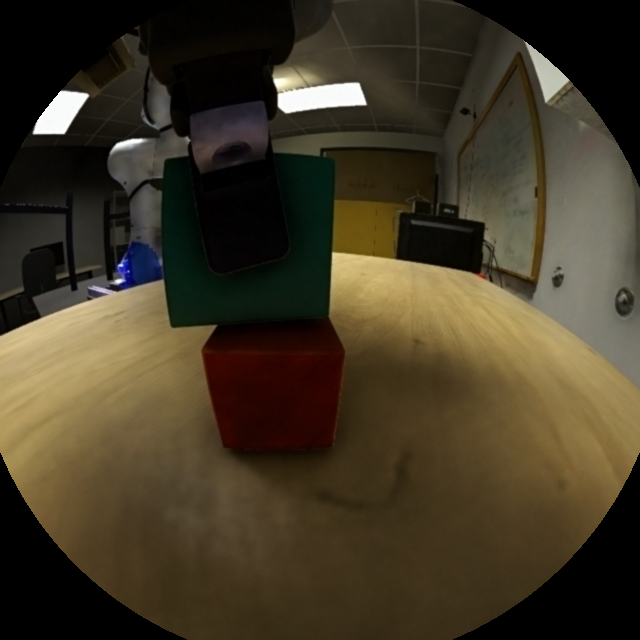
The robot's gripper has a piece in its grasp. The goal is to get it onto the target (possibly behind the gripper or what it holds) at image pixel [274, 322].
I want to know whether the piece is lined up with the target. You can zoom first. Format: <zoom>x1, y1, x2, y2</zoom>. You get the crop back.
<zoom>100, 80, 450, 430</zoom>
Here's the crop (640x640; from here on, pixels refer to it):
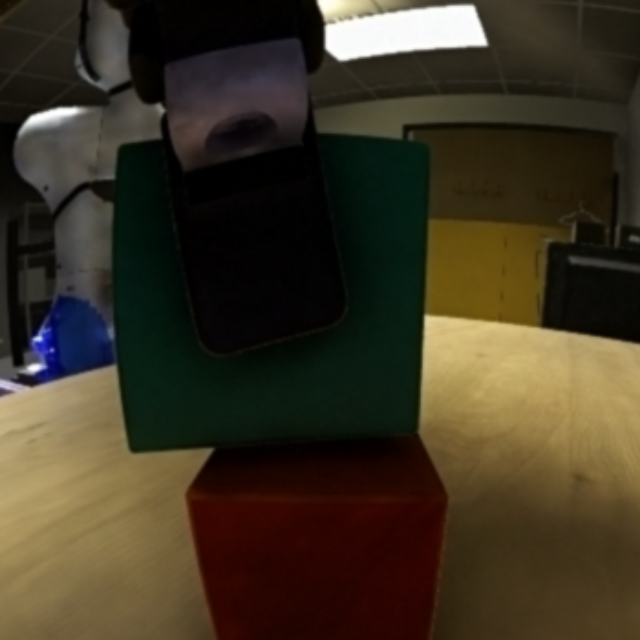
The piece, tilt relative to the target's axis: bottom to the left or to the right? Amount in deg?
Right, 1°
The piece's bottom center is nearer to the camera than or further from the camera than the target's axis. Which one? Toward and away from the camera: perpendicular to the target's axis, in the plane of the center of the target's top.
Further
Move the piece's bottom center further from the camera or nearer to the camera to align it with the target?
Nearer
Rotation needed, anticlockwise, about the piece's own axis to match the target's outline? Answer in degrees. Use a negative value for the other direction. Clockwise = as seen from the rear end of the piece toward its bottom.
-9
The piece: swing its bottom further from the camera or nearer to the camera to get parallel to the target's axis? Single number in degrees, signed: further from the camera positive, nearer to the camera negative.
1
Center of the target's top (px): (319, 443)
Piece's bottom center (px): (273, 406)
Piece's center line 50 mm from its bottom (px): (272, 172)
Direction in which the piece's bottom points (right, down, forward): [-0.03, 0.94, 0.33]
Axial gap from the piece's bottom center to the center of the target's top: 2 mm
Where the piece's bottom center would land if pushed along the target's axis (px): (273, 413)
